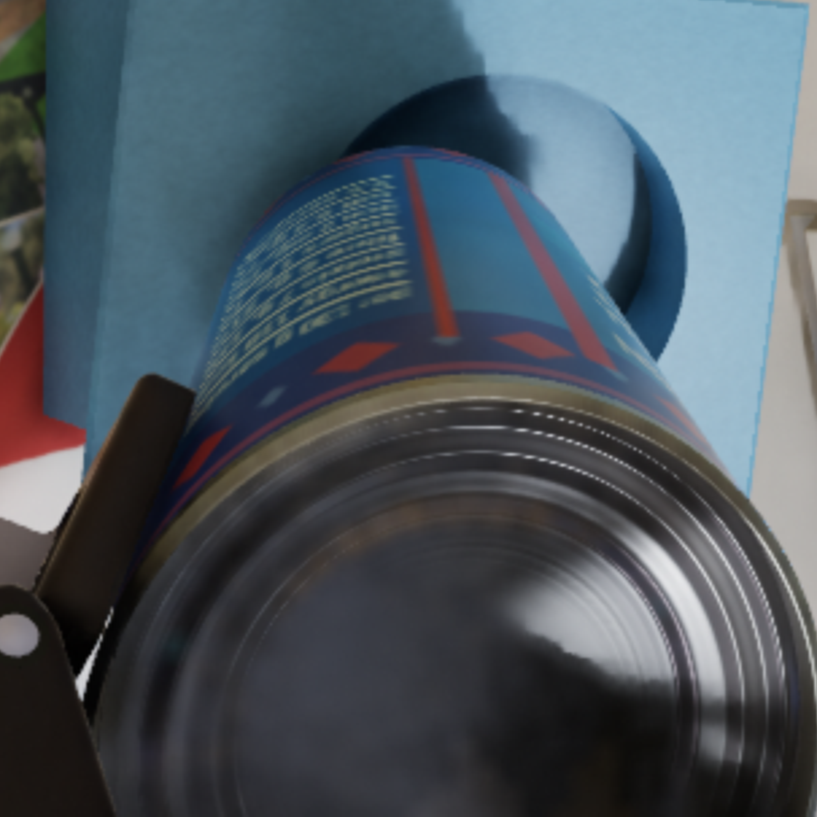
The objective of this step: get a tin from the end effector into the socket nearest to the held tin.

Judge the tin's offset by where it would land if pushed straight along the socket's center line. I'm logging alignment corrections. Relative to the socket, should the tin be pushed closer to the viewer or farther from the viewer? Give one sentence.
It should be pushed closer to the viewer.
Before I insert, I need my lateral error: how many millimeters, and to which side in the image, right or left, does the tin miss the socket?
20.7 mm, left
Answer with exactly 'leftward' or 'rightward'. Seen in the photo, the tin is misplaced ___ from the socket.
leftward
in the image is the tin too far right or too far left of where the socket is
too far left
